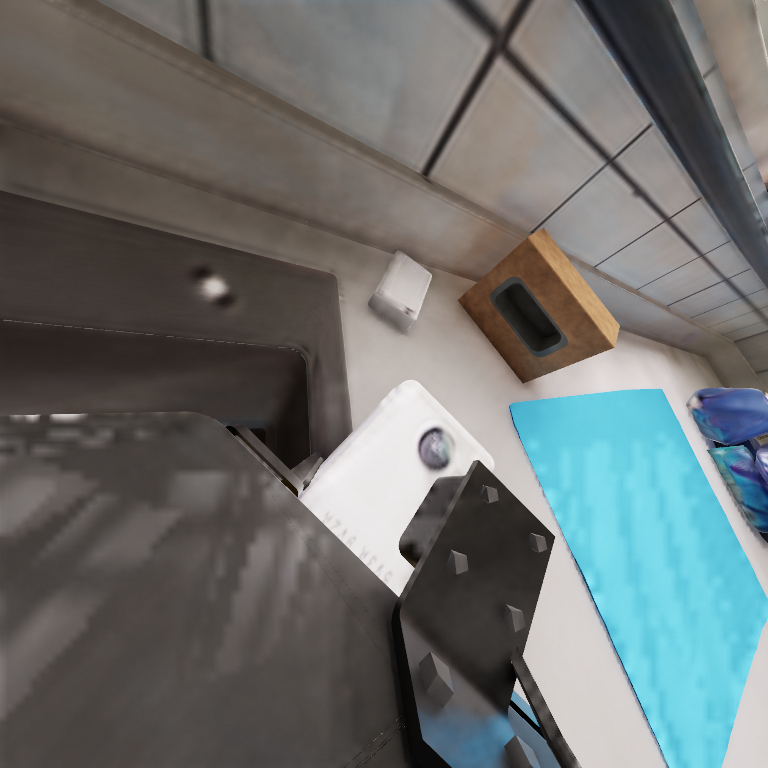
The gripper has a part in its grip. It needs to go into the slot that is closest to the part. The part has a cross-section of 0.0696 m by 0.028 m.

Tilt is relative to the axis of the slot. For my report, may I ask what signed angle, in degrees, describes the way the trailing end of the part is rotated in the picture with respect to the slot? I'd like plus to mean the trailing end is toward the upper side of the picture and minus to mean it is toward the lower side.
-16.0°
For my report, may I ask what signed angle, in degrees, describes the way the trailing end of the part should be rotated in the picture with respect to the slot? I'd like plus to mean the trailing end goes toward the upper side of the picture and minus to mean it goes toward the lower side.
+16.0°
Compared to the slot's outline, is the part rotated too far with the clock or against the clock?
against
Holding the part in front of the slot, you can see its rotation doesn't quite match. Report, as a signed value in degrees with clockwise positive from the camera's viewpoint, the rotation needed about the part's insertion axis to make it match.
+1.8 degrees
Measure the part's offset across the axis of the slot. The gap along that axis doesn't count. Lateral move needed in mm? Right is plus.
-2.3 mm
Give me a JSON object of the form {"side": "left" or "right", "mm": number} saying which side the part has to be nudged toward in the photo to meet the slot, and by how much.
{"side": "left", "mm": 2.3}
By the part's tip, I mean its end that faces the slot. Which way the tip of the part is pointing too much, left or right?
It points too much to the right.
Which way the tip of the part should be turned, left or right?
It should be turned to the left.
